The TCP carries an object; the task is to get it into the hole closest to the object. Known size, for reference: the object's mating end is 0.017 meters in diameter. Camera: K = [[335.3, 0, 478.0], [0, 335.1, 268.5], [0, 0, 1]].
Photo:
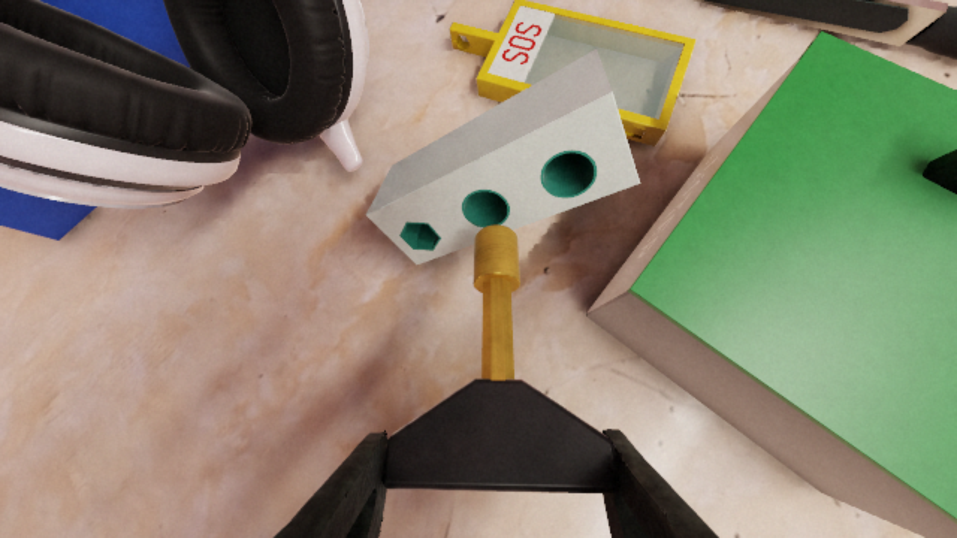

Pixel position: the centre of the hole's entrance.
(485, 209)
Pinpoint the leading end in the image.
(496, 236)
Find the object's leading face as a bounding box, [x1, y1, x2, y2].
[475, 223, 516, 247]
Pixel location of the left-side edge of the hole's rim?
(464, 206)
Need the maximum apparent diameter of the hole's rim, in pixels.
44
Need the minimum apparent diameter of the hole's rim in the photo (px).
34
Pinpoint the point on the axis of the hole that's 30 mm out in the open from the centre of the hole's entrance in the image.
(477, 259)
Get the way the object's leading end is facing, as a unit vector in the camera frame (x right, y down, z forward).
[0.02, -0.86, 0.51]
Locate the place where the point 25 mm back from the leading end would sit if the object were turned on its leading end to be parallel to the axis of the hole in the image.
(490, 285)
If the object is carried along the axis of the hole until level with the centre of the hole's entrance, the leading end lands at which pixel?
(499, 207)
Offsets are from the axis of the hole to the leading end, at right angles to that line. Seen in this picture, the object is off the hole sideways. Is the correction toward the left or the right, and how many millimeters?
Toward the left, 5.7 mm
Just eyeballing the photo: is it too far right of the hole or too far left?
It's too far right.
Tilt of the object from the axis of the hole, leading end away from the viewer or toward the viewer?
Toward
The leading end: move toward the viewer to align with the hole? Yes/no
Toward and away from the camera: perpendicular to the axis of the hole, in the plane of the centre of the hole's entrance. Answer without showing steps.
No
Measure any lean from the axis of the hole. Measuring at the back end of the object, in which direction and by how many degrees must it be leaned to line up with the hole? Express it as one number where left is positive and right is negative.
+6.4°
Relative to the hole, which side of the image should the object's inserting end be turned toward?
Right
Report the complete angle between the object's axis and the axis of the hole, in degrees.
11.9
